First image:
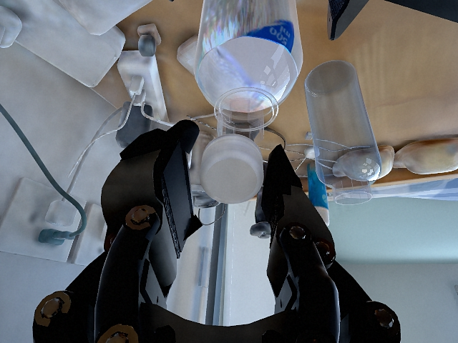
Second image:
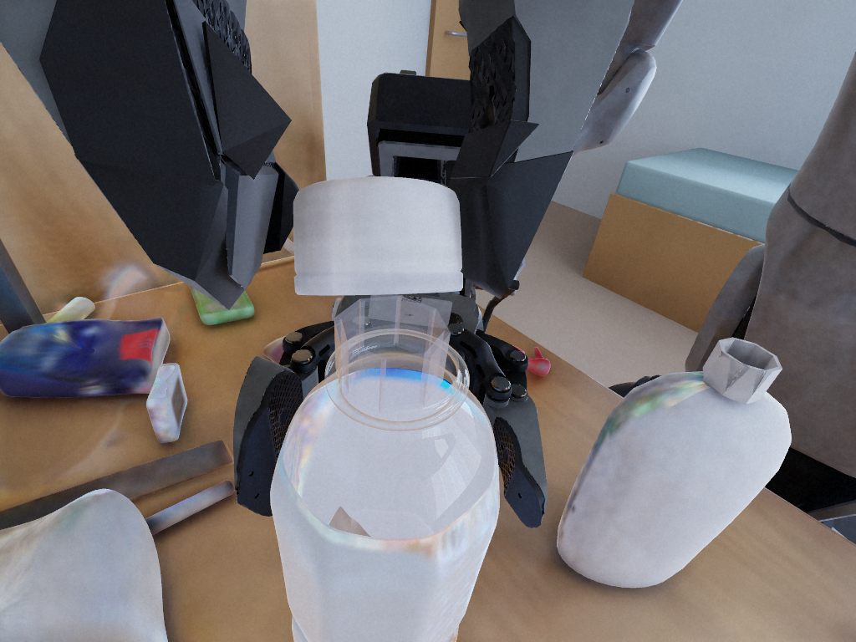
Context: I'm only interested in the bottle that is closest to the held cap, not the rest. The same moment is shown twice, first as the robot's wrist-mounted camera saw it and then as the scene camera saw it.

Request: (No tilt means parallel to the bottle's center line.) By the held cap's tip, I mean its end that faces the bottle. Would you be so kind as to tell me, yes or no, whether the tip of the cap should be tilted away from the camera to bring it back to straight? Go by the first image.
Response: No
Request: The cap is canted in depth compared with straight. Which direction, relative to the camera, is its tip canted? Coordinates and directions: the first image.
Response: Away from the camera
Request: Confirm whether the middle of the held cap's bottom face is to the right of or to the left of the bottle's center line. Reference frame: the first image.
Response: left
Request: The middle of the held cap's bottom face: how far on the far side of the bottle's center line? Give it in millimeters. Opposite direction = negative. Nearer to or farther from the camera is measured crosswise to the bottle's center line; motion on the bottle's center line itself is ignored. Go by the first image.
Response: 5.6
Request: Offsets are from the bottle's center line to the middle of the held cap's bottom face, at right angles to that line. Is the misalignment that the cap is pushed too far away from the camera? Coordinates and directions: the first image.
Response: Yes
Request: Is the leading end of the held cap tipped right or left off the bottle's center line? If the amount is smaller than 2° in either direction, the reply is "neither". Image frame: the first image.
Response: neither
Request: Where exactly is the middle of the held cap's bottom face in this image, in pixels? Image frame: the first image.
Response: [232, 160]
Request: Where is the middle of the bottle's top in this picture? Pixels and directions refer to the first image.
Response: [240, 135]
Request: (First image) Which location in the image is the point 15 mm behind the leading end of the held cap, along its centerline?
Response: [231, 177]
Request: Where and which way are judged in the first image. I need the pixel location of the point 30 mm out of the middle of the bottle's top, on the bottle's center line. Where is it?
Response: [238, 190]
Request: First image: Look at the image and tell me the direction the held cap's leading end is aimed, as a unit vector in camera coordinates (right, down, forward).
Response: [0.04, -0.55, 0.84]
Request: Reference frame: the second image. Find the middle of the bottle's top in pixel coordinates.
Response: [392, 325]
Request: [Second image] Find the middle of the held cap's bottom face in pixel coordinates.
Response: [380, 291]
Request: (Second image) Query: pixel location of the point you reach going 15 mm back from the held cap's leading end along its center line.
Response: [378, 207]
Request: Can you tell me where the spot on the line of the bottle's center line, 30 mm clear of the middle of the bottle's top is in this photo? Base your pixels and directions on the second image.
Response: [401, 181]
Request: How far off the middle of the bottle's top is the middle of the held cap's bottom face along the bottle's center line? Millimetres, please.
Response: 11.6 mm
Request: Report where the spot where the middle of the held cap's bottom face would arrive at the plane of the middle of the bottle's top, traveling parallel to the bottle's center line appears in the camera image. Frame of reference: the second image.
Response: [378, 342]
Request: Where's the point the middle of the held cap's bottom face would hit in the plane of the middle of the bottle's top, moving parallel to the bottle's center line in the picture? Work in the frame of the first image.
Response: [233, 141]
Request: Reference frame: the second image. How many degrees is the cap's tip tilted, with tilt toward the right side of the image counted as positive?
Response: 5°
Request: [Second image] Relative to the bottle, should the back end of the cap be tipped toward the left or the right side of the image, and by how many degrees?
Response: Toward the right side, 5 degrees
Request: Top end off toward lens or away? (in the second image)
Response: away
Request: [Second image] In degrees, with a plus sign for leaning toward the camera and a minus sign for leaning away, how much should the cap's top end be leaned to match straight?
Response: +29°
